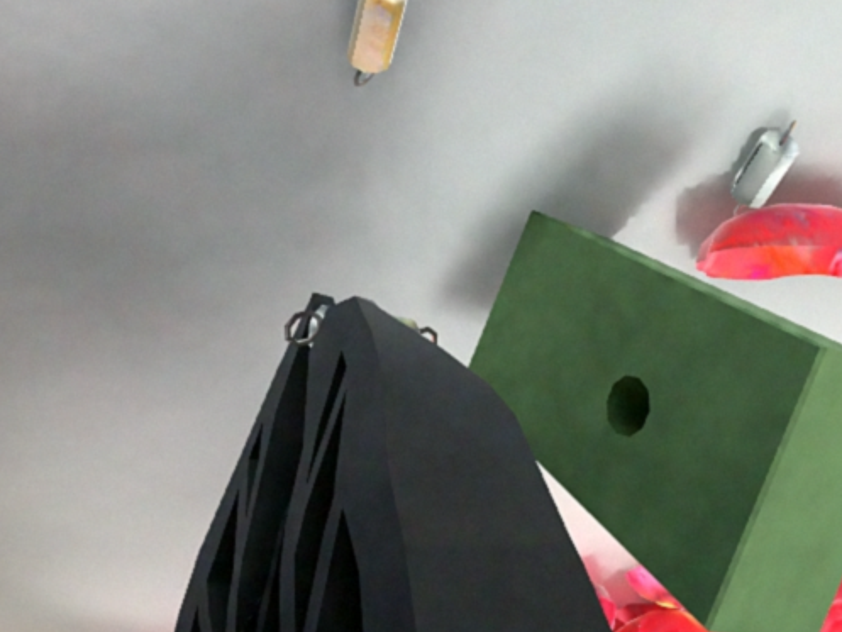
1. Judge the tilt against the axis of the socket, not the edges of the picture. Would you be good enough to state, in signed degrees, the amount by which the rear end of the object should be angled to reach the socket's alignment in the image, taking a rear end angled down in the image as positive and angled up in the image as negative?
-6°

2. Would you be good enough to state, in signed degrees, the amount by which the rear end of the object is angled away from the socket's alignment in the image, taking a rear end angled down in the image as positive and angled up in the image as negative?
+6°

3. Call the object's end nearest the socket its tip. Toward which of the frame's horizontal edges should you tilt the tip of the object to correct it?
Toward the bottom edge

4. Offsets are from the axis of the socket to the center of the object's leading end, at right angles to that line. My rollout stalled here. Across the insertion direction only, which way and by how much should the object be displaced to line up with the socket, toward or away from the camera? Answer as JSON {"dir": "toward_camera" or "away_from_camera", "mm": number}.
{"dir": "toward_camera", "mm": 11.0}

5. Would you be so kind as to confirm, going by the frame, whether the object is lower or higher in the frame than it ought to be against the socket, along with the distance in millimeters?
Higher, 1.3 mm

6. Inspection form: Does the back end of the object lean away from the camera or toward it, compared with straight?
The back end leans 5° toward the camera.

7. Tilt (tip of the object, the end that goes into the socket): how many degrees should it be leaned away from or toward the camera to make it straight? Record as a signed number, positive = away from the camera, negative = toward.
-5°

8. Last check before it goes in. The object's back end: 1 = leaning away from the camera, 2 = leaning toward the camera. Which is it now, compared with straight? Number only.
2
